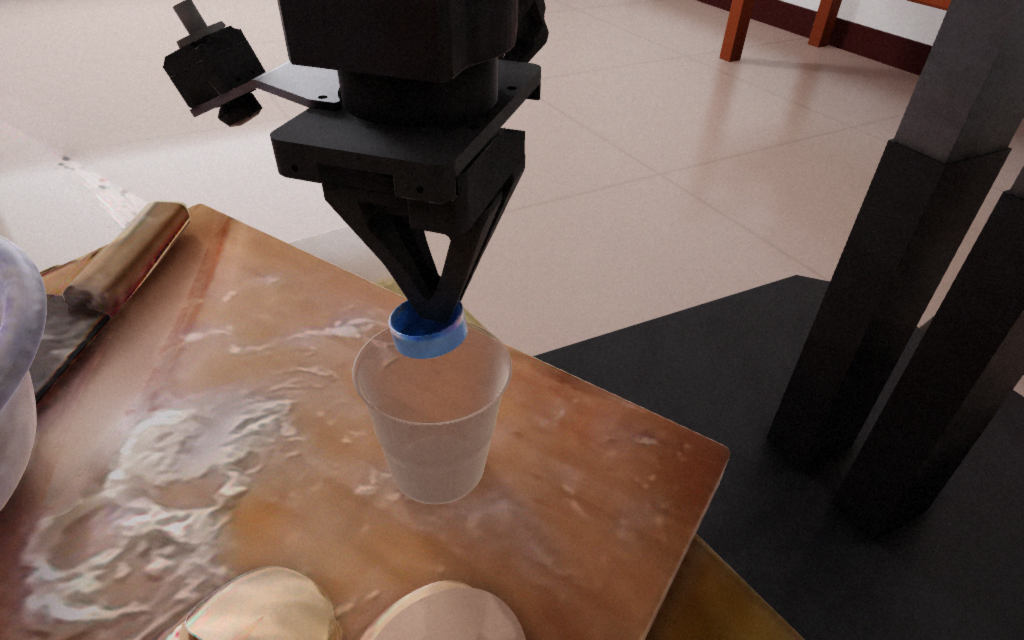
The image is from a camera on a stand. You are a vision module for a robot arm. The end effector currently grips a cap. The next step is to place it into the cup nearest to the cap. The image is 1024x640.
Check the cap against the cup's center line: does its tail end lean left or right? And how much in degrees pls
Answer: 10° left

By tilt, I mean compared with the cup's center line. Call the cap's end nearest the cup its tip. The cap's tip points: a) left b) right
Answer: b

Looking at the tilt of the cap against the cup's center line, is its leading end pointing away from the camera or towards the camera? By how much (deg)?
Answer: 4° towards

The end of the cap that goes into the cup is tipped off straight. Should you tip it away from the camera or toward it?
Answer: away
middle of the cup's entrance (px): (433, 365)
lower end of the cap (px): (431, 336)
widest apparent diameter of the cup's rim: 156 px
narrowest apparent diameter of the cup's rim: 104 px
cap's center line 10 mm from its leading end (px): (426, 318)
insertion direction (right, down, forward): [-0.04, 0.78, 0.62]
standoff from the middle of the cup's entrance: 17.9 mm
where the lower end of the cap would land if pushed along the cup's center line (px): (433, 366)
